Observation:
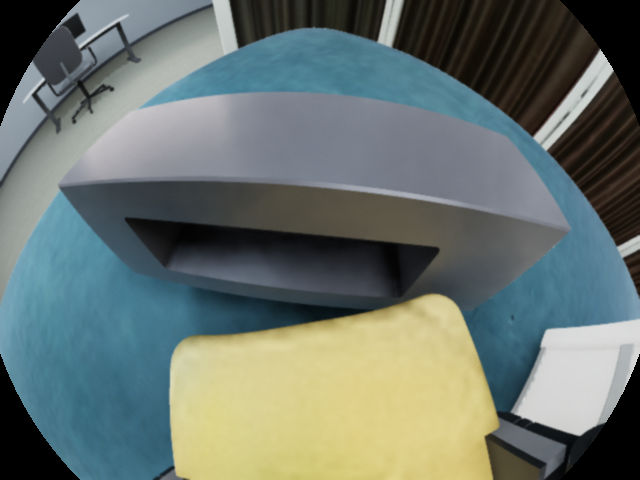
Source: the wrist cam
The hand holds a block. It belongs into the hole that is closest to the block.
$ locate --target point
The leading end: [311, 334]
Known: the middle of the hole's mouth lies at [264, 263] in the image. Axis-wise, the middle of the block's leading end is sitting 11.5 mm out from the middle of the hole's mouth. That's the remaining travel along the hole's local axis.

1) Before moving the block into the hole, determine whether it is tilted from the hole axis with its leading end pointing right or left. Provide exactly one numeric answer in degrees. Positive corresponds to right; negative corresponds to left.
-13
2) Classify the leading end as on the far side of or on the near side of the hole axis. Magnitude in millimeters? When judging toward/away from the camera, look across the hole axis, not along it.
14.4 mm to the far side
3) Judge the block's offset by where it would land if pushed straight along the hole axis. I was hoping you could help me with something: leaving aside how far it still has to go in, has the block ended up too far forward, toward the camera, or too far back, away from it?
back
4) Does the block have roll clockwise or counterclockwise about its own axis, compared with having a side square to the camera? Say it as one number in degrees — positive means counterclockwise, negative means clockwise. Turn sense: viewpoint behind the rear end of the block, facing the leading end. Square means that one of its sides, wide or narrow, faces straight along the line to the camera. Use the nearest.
6
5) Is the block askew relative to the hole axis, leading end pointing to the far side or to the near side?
Far side
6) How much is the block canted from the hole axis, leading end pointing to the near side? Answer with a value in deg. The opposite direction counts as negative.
-7
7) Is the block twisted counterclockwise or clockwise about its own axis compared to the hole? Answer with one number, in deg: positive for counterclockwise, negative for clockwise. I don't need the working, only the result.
9
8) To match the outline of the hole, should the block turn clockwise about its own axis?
Yes
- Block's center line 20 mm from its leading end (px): [323, 407]
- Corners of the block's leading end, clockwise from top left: [180, 334], [438, 286], [414, 321], [223, 356]
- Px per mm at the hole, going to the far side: 2.1
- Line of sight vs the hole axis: 62 degrees
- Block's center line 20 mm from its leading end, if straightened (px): [303, 407]
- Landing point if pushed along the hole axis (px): [315, 295]
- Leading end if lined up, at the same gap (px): [254, 310]
